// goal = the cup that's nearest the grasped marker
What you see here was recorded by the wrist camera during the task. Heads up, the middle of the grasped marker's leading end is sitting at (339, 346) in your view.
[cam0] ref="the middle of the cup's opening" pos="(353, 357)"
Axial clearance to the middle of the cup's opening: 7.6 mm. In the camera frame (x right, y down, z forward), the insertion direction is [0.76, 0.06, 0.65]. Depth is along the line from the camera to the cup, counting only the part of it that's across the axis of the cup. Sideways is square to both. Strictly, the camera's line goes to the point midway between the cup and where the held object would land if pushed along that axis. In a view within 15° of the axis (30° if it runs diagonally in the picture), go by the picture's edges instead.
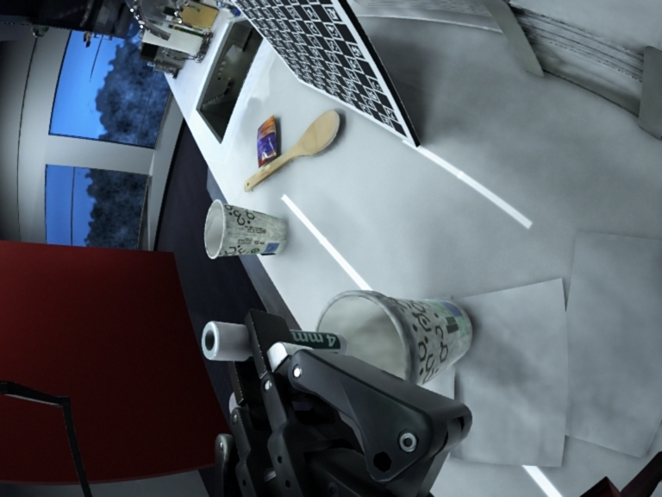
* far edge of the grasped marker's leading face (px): (330, 348)
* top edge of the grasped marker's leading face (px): (338, 335)
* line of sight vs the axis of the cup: 47°
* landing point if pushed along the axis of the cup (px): (348, 345)
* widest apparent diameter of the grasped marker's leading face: 24 px
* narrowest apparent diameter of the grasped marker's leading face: 19 px

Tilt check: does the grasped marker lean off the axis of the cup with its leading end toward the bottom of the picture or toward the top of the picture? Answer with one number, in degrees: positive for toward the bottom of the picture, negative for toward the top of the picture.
7

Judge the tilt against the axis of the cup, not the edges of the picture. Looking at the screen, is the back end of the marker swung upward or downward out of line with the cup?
upward
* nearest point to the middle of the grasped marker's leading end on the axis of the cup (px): (344, 359)
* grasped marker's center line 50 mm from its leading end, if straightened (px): (272, 358)
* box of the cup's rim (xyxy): [314, 294, 404, 416]
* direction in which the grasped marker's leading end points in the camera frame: [0.65, 0.24, 0.72]
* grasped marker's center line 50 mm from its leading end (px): (280, 345)

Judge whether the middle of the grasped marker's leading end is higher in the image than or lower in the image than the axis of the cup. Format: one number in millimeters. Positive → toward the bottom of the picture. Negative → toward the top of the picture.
-9

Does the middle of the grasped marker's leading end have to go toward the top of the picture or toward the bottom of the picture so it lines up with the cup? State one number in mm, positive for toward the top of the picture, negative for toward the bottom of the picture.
-9

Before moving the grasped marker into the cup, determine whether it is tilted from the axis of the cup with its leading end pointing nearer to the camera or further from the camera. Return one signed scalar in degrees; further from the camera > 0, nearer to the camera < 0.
11

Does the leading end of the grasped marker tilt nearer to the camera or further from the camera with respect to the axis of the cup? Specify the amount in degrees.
further, 11°
